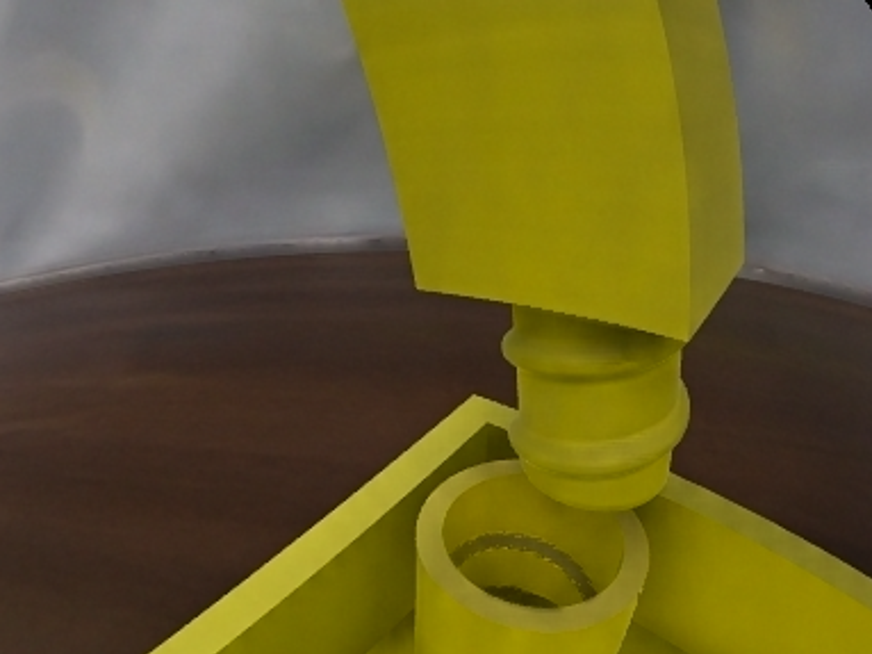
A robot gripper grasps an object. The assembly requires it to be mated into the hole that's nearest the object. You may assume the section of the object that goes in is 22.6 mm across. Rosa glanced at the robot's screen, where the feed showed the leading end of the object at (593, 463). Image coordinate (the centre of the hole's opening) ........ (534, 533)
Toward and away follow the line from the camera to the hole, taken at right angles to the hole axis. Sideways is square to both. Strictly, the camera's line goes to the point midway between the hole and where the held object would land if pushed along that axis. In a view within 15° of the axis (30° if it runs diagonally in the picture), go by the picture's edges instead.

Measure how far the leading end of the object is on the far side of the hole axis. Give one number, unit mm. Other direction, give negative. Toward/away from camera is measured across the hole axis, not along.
7.7
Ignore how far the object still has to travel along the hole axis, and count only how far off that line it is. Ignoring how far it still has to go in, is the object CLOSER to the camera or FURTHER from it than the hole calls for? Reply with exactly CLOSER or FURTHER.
FURTHER
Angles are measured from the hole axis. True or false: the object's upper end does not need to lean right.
false
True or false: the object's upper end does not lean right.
true
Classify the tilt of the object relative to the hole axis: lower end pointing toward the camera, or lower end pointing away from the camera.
Toward
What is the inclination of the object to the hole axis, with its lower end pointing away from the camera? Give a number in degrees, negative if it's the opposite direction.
-2.4
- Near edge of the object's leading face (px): (588, 512)
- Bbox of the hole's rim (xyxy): [442, 473, 623, 608]
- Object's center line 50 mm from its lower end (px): (560, 41)
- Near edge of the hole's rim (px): (516, 605)
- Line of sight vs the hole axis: 48.1°
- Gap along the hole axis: 7.0 mm
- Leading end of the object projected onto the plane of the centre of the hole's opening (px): (586, 506)
